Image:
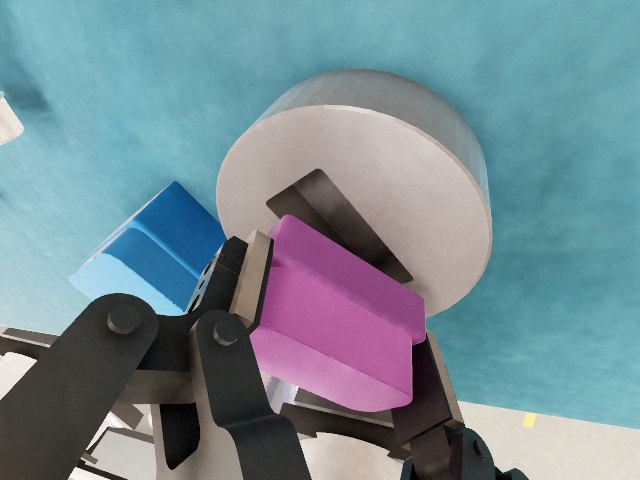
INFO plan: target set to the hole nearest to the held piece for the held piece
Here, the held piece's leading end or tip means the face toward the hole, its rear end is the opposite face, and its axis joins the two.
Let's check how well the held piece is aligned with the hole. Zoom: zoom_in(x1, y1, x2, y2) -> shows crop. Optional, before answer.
zoom_in(130, 20, 500, 390)
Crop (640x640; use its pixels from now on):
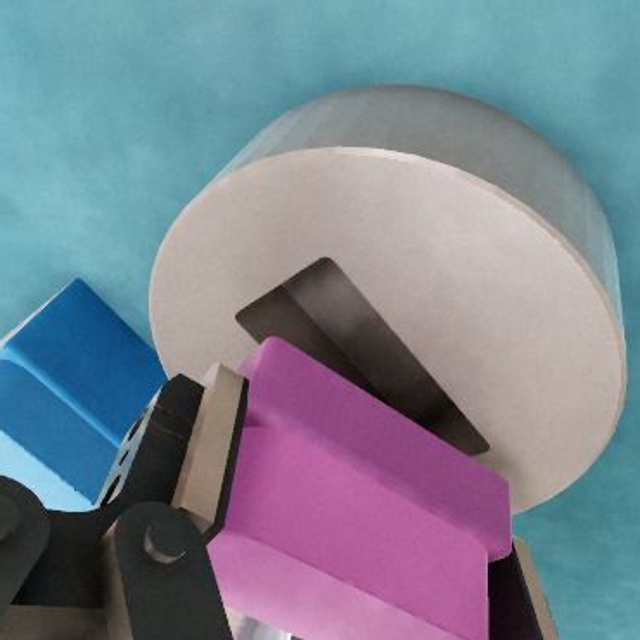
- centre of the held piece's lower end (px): (356, 446)
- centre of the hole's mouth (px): (364, 383)
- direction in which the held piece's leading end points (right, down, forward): [0.16, -0.73, 0.66]
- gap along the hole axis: 20.9 mm
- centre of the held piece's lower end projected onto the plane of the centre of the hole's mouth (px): (377, 384)
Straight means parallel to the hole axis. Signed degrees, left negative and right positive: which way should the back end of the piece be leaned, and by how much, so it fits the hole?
-8°
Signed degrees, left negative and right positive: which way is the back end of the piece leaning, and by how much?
+8°
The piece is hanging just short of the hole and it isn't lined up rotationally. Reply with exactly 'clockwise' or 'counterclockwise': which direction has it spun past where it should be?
counterclockwise
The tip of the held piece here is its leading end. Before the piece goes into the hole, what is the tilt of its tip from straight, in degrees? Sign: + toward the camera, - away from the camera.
+3°
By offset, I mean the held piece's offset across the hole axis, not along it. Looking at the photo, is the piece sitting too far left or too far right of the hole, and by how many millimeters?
Too far right, 3.0 mm
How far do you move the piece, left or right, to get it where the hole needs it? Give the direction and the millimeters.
3.0 mm left
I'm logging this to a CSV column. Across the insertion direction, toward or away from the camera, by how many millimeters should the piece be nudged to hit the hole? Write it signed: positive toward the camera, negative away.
-1.3
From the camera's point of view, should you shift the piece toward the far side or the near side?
The far side
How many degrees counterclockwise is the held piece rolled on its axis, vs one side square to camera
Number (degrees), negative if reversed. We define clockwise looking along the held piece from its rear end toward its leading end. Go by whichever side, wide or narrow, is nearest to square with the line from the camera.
-32
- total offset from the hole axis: 3.3 mm
